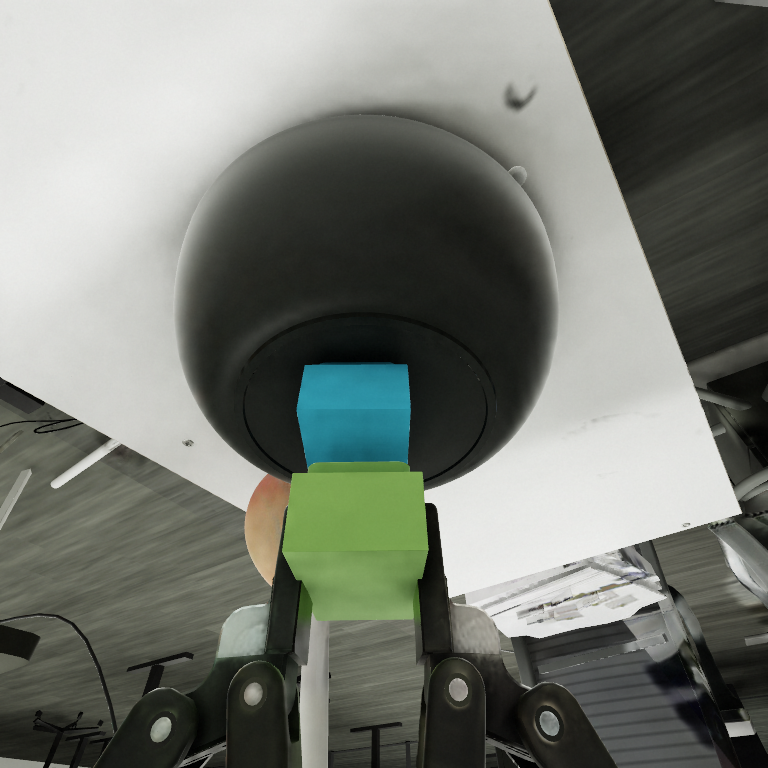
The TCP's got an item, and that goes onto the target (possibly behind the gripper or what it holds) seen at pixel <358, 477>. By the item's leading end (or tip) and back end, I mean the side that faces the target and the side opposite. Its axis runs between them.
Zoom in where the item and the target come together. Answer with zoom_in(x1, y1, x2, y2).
zoom_in(200, 340, 530, 670)
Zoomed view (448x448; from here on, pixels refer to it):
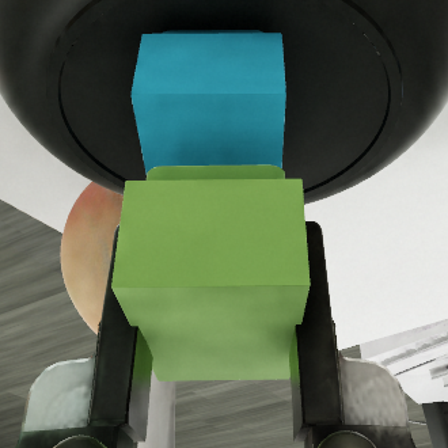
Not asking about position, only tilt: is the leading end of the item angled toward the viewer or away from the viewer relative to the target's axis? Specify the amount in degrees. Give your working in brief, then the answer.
If it were straight, the item would be seen about 59° from end-on
It's seen about 66° from end-on
Its back end leans 66 - 59 = 7° away from the viewer, so its leading end points toward the viewer
Answer: toward, 7°
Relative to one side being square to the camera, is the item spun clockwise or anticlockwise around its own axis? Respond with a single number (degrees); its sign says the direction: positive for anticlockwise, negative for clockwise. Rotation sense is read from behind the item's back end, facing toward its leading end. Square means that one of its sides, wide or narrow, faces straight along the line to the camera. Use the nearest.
3
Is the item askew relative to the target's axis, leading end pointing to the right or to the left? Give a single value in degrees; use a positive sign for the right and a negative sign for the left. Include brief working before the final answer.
Leading end at (220, 230)
20 mm back along its center line: (219, 322)
If it were straight, that would be at (218, 318)
The difference has a component of 1.1 px to the right
At about 4.92 px/mm, that's 1.1 / 4.92 = 0.2 mm
Its back end leans asin(0.2 / 20) = 1° that way, so its leading end points to the left
Answer: -1
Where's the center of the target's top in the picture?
(214, 186)
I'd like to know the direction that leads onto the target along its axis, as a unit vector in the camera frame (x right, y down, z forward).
[-0.01, -0.68, 0.73]
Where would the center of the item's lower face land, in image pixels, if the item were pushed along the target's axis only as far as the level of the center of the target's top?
(222, 184)
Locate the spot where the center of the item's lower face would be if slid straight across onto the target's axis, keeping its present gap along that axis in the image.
(213, 231)
